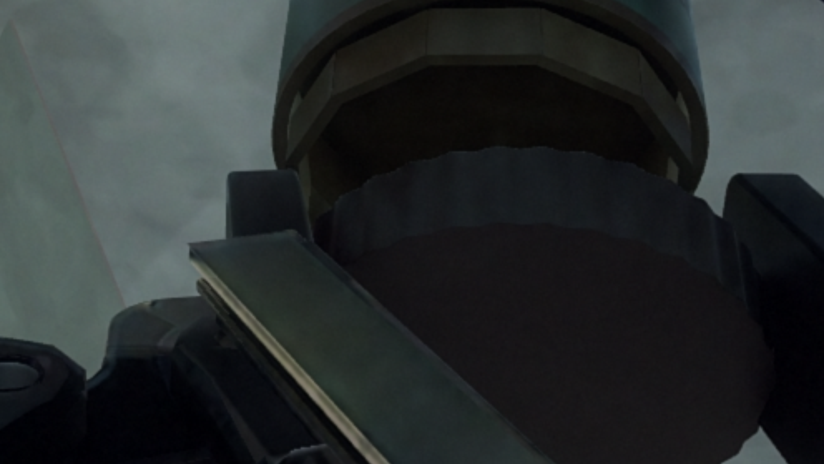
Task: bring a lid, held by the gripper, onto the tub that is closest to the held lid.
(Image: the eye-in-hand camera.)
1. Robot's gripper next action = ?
Shift the lid 3.3 mm left and 7.2 mm to the near side. Then slide it straight on.

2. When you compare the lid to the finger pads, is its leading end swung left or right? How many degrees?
Right, 9°

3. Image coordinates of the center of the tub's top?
[483, 203]

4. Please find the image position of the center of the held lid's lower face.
[516, 309]

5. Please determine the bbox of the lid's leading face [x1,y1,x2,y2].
[284, 145, 762, 443]

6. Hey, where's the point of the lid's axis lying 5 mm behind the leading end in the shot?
[517, 347]

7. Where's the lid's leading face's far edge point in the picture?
[515, 444]

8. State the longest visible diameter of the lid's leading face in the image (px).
478 px

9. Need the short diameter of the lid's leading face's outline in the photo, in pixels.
298 px

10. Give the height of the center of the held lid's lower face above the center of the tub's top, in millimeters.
8.4 mm

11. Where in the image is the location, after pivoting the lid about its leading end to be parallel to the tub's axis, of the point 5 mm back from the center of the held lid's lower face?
[517, 347]

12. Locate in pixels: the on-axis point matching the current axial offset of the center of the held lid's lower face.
[483, 263]

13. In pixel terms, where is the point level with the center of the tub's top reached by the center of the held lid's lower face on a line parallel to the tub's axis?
[515, 248]
